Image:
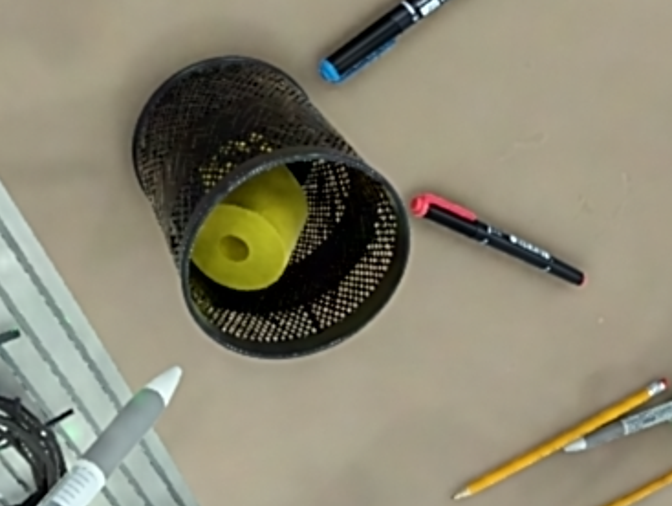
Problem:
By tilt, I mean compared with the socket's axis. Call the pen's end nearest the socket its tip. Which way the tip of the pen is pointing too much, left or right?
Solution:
It points too much to the right.
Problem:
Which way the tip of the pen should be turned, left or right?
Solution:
It should be turned to the left.
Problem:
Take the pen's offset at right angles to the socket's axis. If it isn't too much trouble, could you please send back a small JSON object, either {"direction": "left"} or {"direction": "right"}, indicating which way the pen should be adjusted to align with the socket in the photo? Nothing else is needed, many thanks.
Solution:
{"direction": "left"}
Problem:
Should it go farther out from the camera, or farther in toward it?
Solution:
Farther in toward the camera, 4 mm.
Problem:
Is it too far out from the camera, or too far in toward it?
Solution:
Too far out from the camera, 4 mm.
